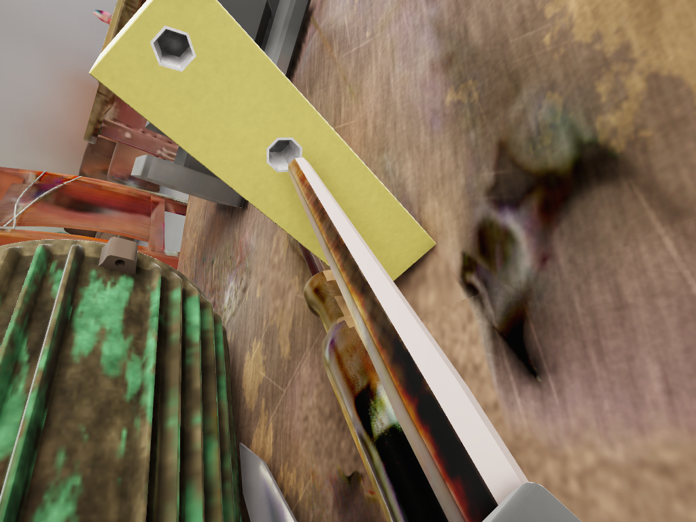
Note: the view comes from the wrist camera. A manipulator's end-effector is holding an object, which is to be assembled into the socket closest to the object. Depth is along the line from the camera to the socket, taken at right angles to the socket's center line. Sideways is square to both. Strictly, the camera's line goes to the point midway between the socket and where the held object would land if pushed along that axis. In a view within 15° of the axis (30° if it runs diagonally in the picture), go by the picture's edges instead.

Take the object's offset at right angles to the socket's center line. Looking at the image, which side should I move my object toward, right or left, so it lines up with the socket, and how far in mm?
Left, 2 mm
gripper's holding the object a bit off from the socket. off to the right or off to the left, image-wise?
to the right
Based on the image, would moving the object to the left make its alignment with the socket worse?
No
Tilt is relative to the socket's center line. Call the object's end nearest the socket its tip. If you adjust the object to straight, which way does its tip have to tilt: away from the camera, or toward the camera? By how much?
Away from the camera, 13 degrees
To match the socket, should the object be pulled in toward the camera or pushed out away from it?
Pushed out
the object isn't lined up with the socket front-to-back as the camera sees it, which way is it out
forward, toward the camera
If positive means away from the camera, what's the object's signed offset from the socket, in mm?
-3 mm
